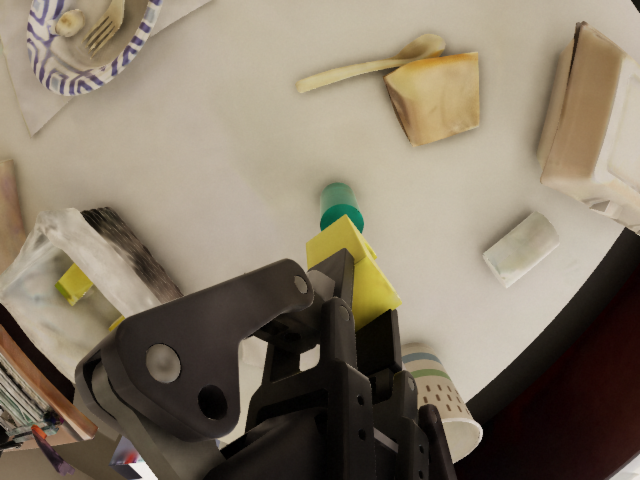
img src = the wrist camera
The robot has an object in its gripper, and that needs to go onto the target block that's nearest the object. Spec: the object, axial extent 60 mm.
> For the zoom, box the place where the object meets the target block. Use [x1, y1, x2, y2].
[280, 150, 470, 340]
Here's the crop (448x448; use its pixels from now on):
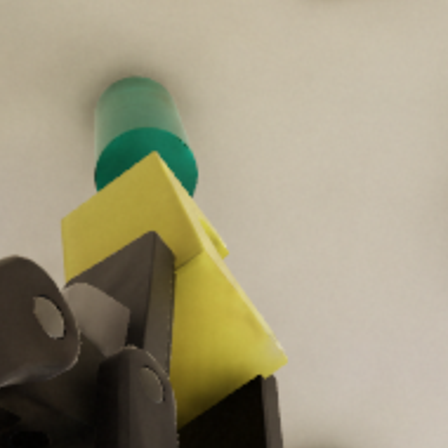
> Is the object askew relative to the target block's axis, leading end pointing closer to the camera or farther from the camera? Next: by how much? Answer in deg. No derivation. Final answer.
Farther, 1.3°
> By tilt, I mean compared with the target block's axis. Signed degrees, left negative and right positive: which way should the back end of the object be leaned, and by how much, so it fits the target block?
-4.6°
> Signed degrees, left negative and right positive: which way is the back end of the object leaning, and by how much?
+4.6°
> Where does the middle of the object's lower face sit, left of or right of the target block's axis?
Left
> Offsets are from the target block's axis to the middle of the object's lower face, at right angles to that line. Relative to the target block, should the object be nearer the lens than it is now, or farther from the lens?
Nearer
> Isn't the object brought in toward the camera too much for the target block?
No
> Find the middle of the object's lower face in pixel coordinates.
(141, 229)
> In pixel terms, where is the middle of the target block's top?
(146, 177)
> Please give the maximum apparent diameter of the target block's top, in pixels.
105 px
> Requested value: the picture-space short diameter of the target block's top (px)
96 px
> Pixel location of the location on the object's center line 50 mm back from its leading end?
(174, 327)
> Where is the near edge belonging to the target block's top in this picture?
(139, 127)
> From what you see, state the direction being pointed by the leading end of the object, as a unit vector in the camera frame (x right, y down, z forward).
[-0.07, -0.35, 0.93]
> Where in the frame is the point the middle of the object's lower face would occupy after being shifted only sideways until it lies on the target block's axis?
(151, 207)
